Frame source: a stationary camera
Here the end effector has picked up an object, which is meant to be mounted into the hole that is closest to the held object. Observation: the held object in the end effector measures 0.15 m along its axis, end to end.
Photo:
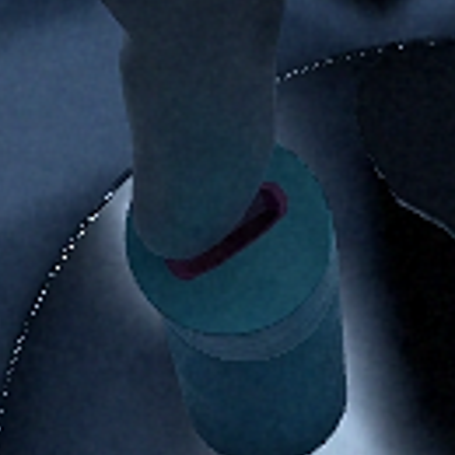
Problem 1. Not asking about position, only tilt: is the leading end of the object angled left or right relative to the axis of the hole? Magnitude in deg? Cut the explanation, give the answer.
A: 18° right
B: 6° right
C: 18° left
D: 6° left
D
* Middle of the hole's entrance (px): (227,232)
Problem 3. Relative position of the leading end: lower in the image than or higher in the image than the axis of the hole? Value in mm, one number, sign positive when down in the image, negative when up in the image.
0.7
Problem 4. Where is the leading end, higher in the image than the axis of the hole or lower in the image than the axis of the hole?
Lower
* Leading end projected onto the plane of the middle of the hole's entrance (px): (207,239)
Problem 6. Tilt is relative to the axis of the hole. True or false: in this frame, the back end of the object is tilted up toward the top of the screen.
False
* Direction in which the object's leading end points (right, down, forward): [-0.05, 0.07, 1.00]
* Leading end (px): (205,235)
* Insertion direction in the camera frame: [0.05, 0.13, 0.99]
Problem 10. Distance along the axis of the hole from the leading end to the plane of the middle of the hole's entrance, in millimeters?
Can't tell exactly from nearly end-on: probably 0 to 5 mm. A look from the side would settle it.
